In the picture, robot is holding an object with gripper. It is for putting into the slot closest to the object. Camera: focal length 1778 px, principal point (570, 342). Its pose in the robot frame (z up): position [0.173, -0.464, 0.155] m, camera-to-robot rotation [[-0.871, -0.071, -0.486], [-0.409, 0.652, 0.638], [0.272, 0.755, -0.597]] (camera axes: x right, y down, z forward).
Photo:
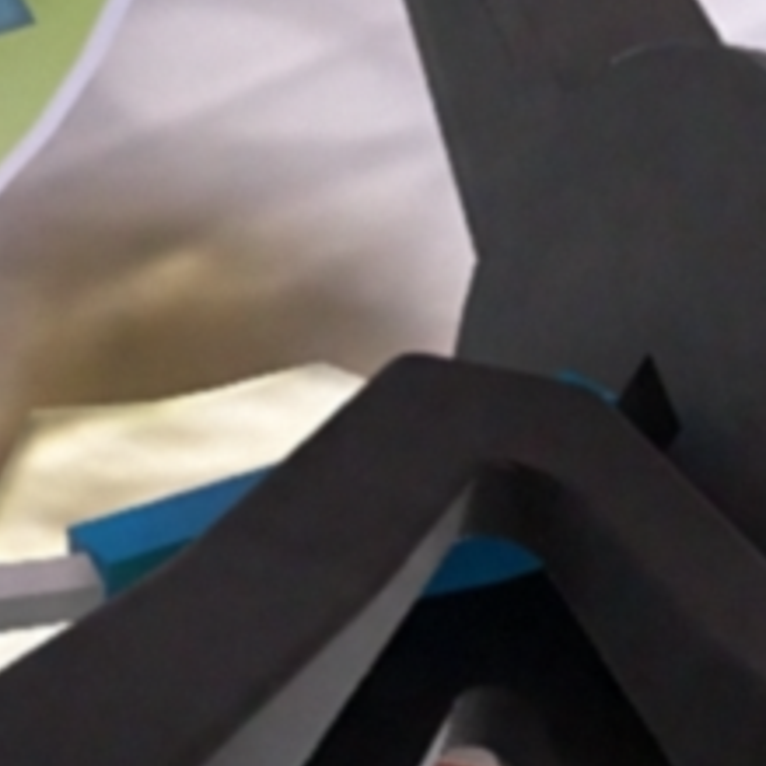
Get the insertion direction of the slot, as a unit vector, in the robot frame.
[-1.00, 0.00, 0.00]
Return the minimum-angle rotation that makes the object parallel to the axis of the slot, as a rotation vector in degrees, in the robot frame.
[0, 17, 2]
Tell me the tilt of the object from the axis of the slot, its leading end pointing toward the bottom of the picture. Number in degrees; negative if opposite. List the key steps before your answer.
Leading end at (592, 465)
30 mm back along its center line: (234, 551)
If it were straight, that would be at (186, 448)
The difference has a component of 98.3 px toward the bottom of the picture
At about 16.08 px/mm, that's 98.3 / 16.08 = 6.1 mm
Its back end leans asin(6.1 / 30) = 12° that way, so its leading end points toward the top of the picture
Final answer: -12
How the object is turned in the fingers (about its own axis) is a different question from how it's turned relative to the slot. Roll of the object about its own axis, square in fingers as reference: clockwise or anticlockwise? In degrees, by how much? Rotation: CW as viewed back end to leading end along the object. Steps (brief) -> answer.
Across its leading end, its midline runs from (577, 547) to (607, 380)
Square in the fingers, that would run from (564, 537) to (621, 390)
So it's rolled about 12° anticlockwise
Final answer: 12° anticlockwise
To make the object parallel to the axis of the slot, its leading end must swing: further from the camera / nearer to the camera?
nearer
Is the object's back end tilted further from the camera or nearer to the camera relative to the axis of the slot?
nearer
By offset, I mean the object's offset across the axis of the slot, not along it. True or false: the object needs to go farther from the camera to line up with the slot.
True
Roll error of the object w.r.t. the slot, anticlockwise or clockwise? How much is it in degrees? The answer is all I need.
27° anticlockwise
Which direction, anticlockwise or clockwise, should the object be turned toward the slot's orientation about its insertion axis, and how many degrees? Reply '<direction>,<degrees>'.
clockwise,27
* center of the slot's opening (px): (618, 457)
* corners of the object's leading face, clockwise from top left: (584, 367), (631, 394), (599, 562), (555, 533)
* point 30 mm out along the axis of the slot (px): (227, 440)
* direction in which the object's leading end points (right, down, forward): [0.74, -0.13, 0.67]
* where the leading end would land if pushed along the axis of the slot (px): (631, 467)
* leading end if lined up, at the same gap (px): (579, 456)
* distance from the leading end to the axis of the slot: 2.0 mm
